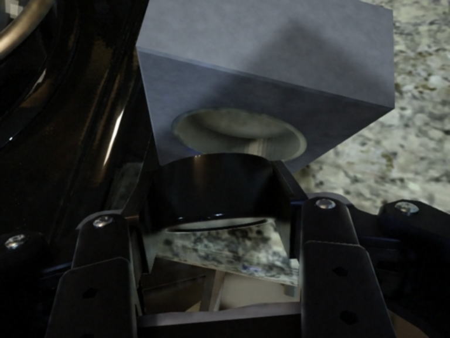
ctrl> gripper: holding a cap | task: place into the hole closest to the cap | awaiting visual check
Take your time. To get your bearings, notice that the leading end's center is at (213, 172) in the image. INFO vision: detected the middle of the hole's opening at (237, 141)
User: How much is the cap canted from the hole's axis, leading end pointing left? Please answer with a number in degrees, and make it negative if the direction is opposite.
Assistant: 15

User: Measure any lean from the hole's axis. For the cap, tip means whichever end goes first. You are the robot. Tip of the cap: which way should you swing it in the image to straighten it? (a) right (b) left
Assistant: a

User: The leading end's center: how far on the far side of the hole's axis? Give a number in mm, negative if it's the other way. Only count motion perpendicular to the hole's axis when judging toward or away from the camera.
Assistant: 0.7

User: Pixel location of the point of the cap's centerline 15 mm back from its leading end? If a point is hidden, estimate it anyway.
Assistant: (217, 209)

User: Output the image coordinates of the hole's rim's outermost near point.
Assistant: (244, 112)

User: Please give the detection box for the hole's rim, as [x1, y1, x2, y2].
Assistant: [176, 110, 300, 162]

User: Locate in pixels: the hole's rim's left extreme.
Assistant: (177, 131)

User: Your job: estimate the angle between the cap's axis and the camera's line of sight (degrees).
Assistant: 74

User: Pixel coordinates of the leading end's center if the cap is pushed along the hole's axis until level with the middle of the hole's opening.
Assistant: (219, 139)
